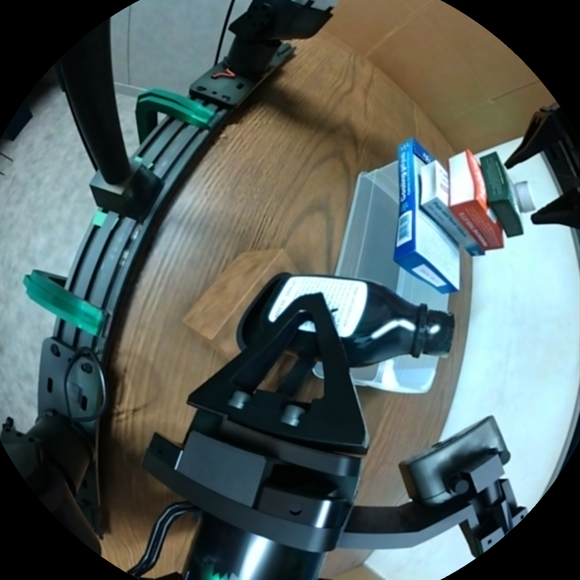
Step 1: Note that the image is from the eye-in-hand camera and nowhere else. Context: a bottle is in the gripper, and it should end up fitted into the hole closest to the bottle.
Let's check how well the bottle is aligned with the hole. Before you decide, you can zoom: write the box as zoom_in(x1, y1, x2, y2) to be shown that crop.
zoom_in(170, 130, 500, 460)
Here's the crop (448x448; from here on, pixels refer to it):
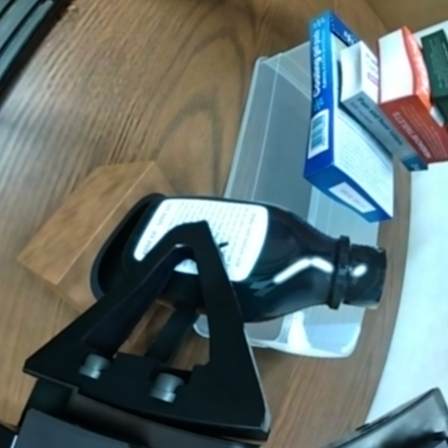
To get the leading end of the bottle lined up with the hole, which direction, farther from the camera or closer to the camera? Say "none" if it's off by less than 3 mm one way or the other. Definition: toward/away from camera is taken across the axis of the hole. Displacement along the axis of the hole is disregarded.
none
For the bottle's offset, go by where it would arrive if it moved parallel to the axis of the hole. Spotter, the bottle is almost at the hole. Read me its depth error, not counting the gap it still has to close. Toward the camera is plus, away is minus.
+2.1 mm
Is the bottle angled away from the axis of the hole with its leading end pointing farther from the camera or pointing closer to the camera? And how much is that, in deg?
15° closer
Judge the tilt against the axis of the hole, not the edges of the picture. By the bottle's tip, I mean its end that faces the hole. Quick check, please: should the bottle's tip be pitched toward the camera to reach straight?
No
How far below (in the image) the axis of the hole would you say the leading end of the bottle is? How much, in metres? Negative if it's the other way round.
-0.0051
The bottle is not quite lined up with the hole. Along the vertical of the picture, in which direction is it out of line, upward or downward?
Upward
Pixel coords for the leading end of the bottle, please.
[147, 242]
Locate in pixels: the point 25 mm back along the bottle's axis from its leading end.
[193, 250]
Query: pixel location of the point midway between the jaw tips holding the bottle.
[204, 254]
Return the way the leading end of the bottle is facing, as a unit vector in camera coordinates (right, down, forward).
[-0.85, -0.10, 0.51]
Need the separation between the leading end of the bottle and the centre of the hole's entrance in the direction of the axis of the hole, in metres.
0.0061
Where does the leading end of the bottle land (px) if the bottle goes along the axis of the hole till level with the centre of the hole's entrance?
[139, 240]
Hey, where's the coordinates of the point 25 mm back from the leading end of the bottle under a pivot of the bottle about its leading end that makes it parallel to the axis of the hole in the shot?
[185, 250]
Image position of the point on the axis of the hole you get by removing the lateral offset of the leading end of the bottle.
[147, 253]
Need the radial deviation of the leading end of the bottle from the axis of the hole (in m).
0.0055
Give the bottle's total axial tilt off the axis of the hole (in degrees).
15
